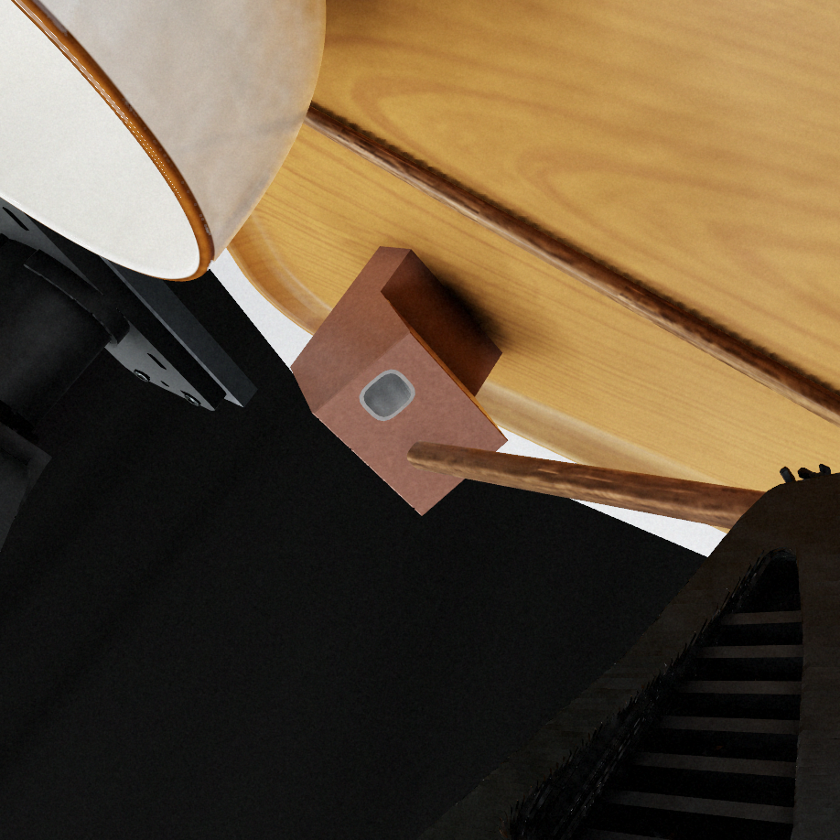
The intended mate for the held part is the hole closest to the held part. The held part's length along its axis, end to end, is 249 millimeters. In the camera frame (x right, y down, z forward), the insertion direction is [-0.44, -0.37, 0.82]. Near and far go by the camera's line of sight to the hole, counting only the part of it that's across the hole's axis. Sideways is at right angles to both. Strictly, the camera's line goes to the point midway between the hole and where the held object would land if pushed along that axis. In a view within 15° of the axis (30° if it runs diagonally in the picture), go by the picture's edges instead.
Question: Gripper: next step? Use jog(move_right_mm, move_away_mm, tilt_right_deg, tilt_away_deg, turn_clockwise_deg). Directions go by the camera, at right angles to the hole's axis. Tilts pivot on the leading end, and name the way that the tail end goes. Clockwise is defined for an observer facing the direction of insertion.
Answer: jog(1.4, 1.7, -21, 17, 0)

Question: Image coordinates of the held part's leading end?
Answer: (418, 454)

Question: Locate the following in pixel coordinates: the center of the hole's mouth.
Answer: (387, 395)

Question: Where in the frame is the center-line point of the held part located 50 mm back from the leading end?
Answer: (537, 474)

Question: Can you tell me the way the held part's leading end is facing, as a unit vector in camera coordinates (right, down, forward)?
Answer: [-0.59, 0.06, 0.80]

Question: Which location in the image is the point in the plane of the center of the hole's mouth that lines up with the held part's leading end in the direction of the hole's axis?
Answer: (380, 393)

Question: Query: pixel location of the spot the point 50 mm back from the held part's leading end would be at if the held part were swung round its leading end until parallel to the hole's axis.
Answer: (498, 584)
